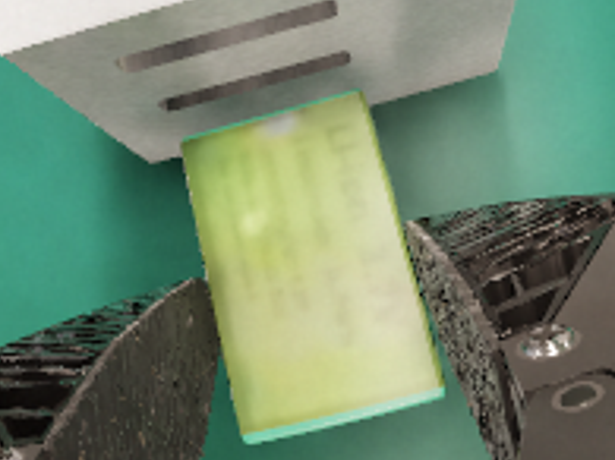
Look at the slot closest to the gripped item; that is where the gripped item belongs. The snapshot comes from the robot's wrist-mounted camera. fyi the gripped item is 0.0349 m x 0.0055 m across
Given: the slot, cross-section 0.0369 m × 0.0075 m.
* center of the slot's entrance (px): (254,82)
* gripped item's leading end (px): (271,116)
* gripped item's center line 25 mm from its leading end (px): (303,247)
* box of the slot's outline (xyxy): [154, 49, 352, 113]
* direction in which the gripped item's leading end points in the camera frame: [-0.22, -0.88, 0.43]
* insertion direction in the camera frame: [-0.22, -0.90, 0.37]
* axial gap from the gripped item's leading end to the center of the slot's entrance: 7.3 mm
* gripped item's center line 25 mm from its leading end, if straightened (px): (302,249)
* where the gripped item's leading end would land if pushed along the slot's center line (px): (263,80)

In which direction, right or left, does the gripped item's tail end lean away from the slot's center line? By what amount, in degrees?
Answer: 0°

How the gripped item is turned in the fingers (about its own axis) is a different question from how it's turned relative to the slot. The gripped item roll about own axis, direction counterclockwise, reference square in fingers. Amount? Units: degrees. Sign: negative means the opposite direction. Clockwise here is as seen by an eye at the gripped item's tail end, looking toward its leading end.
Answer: 0
